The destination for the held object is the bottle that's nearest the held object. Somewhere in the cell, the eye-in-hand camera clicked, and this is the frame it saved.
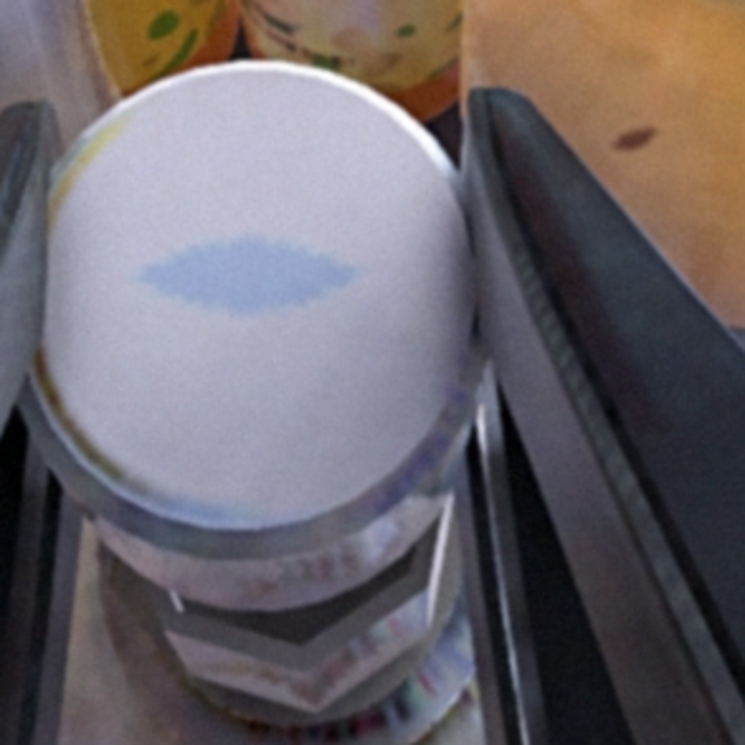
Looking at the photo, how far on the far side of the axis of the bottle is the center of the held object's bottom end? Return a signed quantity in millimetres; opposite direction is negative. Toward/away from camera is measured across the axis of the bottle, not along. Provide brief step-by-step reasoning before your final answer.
Lower end at (263,363), bottle at (284,464)
Gap along the axis ≈ 5.9 mm
Pushed straight on, it lands at (270,393)
Its miss has a component of 71.6 px away from the camera
Scale that way ≈ 14.09 px/mm
Offset = 71.6 / 14.09 = 5.1 mm
So: +5.1
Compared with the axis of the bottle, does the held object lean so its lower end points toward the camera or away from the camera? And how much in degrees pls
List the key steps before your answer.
If it were straight, the held object would be seen about 21° from end-on
It's seen about 16° from end-on
Its tail end leans 21 - 16 = 5° toward the camera, so its lower end points away from the camera
So: Away, 5°
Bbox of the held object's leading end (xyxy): [50, 159, 479, 612]
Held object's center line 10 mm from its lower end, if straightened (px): (251,307)
